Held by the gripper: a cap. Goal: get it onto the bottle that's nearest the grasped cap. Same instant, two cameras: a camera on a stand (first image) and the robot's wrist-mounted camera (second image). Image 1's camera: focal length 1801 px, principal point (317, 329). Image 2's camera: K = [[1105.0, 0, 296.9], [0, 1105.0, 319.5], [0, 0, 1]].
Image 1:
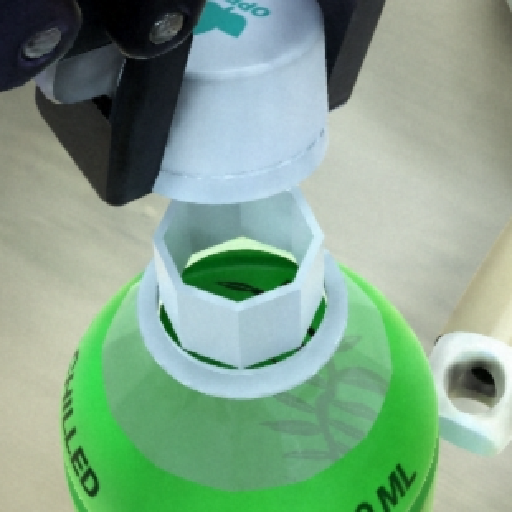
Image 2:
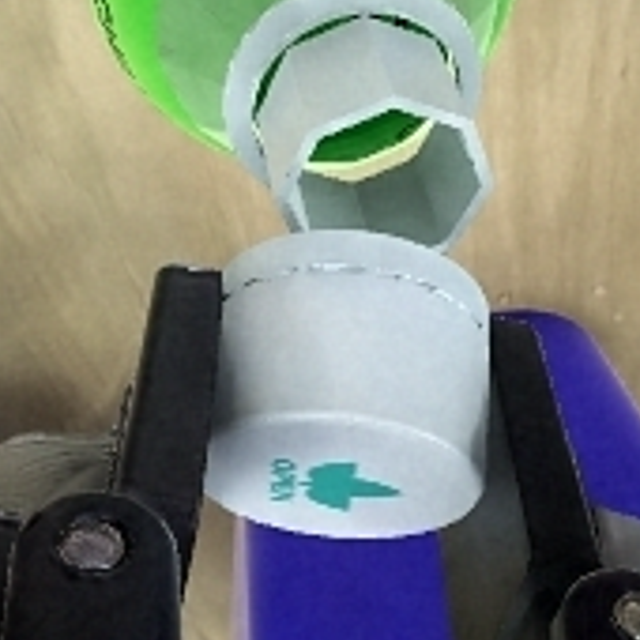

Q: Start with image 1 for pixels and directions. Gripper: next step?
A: Swing the cap's back end 20.7° closer to the camera, pivoting on its leading end. Move the cap 1.5 mm right and 9.5 mm closer to the camera. Then guide it straight on.
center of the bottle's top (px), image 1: (238, 236)
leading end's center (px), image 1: (223, 144)
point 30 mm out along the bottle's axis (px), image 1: (231, 112)
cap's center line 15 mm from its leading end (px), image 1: (216, 53)
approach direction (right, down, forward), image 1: [-0.01, 0.49, 0.87]
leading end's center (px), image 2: (349, 309)
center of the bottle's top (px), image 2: (385, 192)
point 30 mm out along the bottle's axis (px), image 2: (451, 389)
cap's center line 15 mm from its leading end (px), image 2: (338, 434)
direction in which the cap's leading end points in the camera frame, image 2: [0.10, -0.85, 0.52]
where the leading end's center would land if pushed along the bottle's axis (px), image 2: (335, 252)
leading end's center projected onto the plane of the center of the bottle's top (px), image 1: (225, 182)
